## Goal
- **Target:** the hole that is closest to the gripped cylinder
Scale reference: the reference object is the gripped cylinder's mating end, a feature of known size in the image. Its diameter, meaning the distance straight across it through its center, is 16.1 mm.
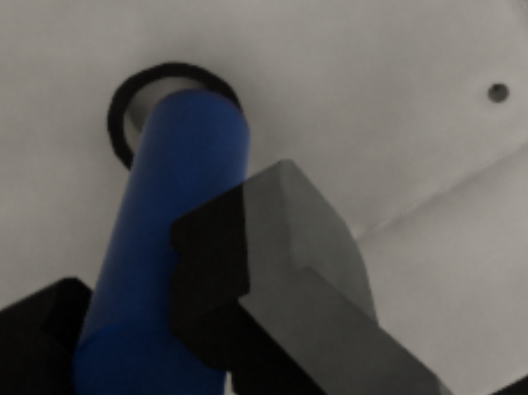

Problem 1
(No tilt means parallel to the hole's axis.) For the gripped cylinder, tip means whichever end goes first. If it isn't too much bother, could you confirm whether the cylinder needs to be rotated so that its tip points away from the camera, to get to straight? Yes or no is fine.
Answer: Yes
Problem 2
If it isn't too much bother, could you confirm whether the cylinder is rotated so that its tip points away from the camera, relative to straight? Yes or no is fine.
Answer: No
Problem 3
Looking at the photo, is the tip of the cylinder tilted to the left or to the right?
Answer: To the right.
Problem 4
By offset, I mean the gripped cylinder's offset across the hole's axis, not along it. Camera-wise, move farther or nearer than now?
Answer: Farther
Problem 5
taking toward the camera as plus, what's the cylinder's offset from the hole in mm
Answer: +3 mm
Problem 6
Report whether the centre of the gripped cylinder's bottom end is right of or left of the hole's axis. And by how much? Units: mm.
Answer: 3 mm right
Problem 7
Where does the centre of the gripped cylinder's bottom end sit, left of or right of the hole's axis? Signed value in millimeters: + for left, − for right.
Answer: -3
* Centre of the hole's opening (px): (176, 126)
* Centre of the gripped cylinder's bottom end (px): (197, 134)
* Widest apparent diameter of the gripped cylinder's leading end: 107 px
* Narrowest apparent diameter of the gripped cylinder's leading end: 93 px
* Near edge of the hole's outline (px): (180, 76)
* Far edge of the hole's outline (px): (173, 175)
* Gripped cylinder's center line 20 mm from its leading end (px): (180, 212)
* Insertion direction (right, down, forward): [0.00, -0.28, 0.96]
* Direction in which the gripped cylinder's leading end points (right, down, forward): [0.08, -0.34, 0.94]
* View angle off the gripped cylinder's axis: 31 degrees
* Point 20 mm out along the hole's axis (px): (170, 189)
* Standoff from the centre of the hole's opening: 9 mm
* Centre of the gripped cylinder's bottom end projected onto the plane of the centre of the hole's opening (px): (198, 108)
